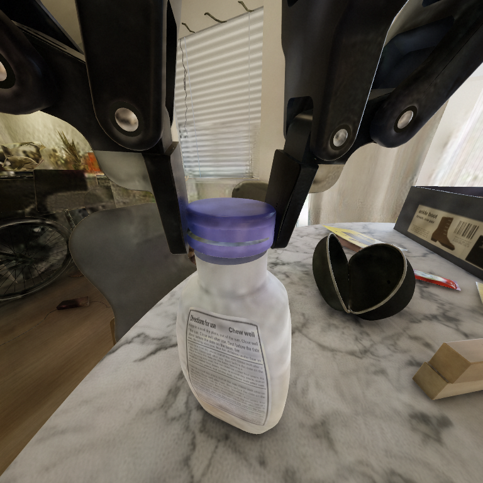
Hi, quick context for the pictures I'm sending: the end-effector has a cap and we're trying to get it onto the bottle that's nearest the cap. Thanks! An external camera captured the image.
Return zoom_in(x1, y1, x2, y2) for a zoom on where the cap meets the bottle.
zoom_in(170, 170, 300, 300)
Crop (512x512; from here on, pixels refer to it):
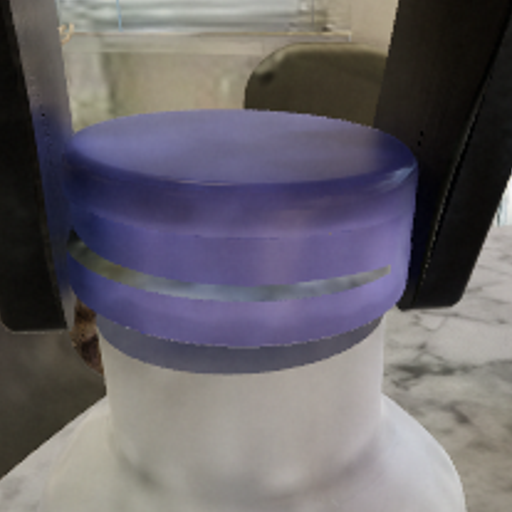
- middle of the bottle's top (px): (240, 297)
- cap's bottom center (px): (239, 264)
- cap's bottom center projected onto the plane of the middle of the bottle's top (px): (240, 297)
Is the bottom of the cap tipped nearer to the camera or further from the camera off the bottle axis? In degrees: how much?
1 deg further
